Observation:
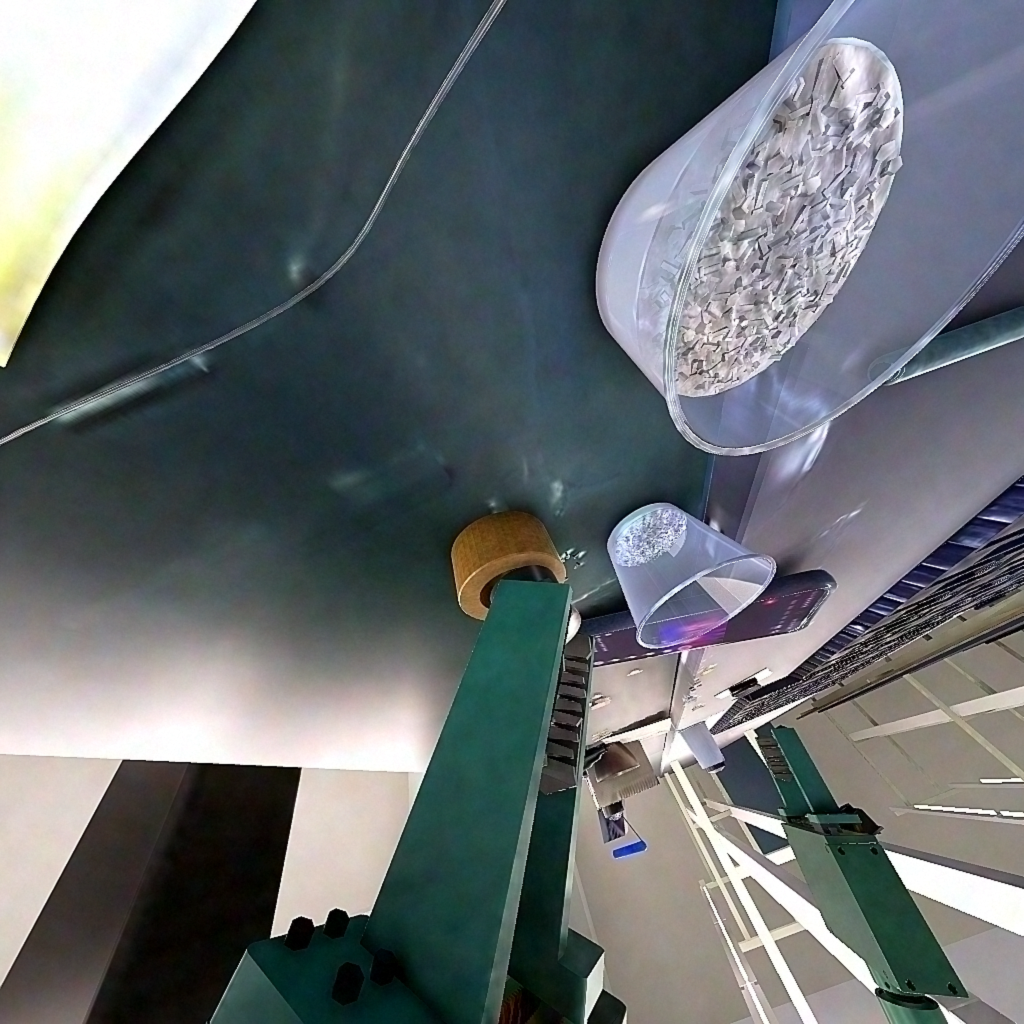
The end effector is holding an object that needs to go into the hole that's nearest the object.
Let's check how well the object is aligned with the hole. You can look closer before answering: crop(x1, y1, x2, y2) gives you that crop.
crop(460, 520, 600, 660)
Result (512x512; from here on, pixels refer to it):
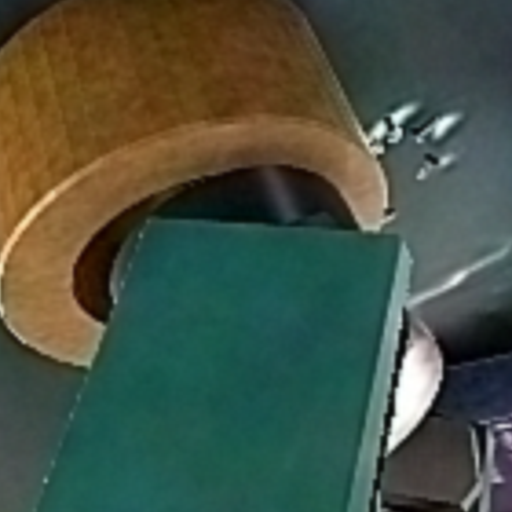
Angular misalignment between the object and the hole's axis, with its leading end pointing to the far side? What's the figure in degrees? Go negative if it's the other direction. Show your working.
Leading end at [230, 250]
10 mm back along its center line: [261, 323]
If it were straight, that would be at [258, 329]
The difference has a component of 4.2 px to the near side
At about 4.68 px/mm, that's 4.2 / 4.68 = 0.9 mm
Its tail end leans asin(0.9 / 10) = 5° that way, so its leading end points to the far side
Answer: 5
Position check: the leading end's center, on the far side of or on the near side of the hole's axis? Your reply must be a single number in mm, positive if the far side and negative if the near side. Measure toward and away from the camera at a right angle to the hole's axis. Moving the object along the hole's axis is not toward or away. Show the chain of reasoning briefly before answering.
Leading end at [230, 250], hole at [199, 257]
Gap along the axis ≈ 2.2 mm
Pushed straight in, it lands at [224, 234]
Its miss has a component of 13.4 px to the near side
Scale that way ≈ 4.82 px/mm
Offset = 13.4 / 4.82 = 2.8 mm
Answer: -2.8
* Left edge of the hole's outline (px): [75, 301]
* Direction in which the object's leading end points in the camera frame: [-0.29, -0.57, 0.77]
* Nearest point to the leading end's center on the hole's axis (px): [204, 274]
